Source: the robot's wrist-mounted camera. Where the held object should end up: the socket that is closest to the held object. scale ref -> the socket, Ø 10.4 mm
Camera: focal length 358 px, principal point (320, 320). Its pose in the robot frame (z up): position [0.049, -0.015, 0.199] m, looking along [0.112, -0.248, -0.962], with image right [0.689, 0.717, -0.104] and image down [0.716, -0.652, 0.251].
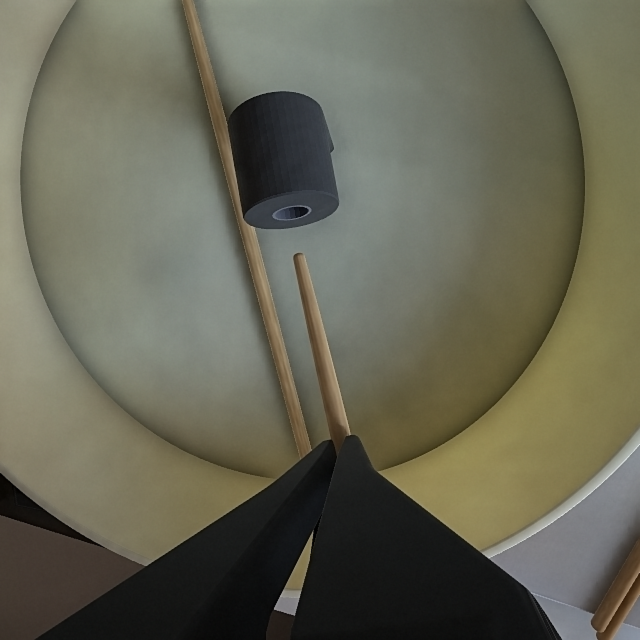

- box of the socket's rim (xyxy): [275, 206, 308, 219]

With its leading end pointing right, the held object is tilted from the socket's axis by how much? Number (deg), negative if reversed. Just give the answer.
-3

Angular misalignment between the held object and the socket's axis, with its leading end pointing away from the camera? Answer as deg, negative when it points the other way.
+3

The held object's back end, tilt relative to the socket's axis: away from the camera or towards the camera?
towards
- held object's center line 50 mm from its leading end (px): (336, 416)

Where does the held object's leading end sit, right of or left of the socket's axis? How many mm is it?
0 mm
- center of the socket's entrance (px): (292, 213)

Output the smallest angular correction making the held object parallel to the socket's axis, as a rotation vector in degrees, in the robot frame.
[2, 2, -3]
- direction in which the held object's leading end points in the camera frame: [-0.23, -0.97, 0.09]
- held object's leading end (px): (297, 253)
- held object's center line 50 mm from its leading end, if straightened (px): (326, 416)
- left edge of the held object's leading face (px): (292, 254)
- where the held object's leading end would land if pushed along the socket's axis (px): (290, 213)
